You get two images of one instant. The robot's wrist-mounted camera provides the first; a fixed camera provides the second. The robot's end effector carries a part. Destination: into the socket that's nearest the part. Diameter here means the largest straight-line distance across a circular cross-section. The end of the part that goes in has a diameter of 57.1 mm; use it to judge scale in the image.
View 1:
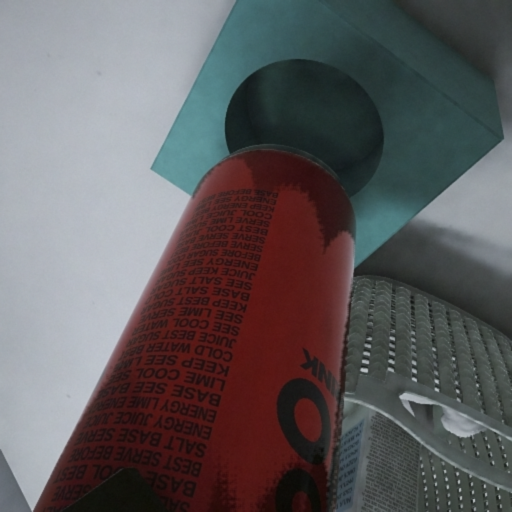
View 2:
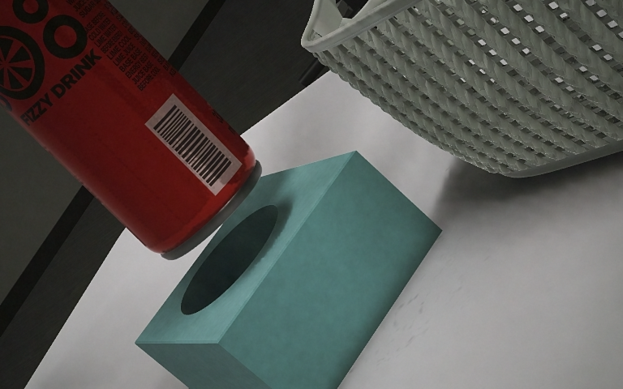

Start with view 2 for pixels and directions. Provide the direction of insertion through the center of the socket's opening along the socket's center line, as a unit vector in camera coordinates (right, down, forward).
[0.71, 0.64, 0.28]

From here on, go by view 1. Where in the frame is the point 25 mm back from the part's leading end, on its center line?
(262, 255)

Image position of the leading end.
(275, 209)

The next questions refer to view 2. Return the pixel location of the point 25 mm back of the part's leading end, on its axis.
(171, 169)

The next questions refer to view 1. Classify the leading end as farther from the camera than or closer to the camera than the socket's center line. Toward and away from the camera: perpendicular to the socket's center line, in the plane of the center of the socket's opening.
farther

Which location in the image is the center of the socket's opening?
(301, 140)

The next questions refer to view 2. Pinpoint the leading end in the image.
(215, 213)

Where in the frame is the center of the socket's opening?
(228, 259)

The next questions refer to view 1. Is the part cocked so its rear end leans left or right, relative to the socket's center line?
right

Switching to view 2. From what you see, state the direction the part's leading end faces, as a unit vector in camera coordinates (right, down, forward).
[0.68, 0.70, 0.22]

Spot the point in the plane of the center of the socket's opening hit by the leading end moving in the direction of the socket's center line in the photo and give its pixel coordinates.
(252, 246)

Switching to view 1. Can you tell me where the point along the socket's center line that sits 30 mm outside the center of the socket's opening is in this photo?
(280, 185)

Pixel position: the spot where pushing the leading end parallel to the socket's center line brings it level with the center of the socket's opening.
(288, 179)

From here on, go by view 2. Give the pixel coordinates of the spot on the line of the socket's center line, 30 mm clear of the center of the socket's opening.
(174, 212)

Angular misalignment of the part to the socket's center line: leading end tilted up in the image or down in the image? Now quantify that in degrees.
4.0 deg down

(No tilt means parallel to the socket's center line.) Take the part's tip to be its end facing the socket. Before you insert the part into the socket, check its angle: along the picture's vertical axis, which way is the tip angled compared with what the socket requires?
Down
